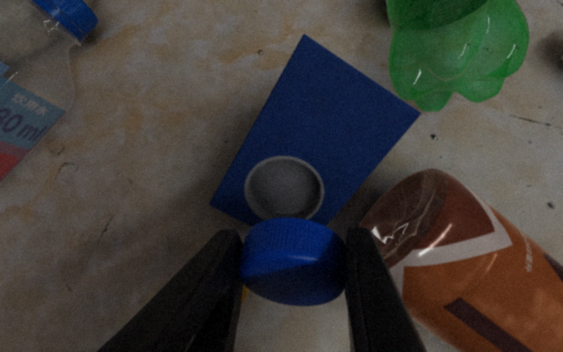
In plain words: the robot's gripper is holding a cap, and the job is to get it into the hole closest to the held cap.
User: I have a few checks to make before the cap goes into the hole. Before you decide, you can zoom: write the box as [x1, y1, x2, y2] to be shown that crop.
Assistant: [180, 80, 380, 280]
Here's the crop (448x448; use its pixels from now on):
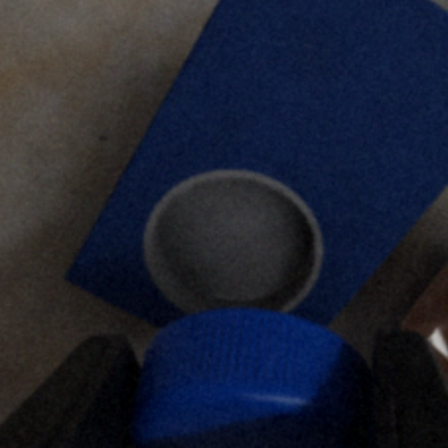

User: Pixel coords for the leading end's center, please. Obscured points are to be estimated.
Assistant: (256, 378)

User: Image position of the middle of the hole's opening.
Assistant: (232, 253)

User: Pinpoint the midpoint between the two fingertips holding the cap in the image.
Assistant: (248, 378)

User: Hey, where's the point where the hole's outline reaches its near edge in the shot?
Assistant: (237, 177)

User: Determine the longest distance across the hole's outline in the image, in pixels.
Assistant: 164 px

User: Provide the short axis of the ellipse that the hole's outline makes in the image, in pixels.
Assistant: 142 px

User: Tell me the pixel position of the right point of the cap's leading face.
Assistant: (370, 394)

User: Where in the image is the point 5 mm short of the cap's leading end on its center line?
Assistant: (251, 413)

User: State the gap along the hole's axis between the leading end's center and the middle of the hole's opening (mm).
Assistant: 35.4 mm

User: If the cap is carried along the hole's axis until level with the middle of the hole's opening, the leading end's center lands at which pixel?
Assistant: (261, 246)

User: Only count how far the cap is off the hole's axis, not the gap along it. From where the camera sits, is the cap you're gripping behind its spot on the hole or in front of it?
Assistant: In front

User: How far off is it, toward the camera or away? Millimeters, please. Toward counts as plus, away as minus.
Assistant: +1.9 mm

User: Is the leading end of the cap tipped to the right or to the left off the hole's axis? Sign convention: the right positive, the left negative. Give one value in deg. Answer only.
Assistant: 3

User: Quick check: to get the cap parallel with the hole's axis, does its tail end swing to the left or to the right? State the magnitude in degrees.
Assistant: Right, 3°

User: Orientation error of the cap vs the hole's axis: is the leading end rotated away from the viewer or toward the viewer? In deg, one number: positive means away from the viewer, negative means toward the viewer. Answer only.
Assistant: -17
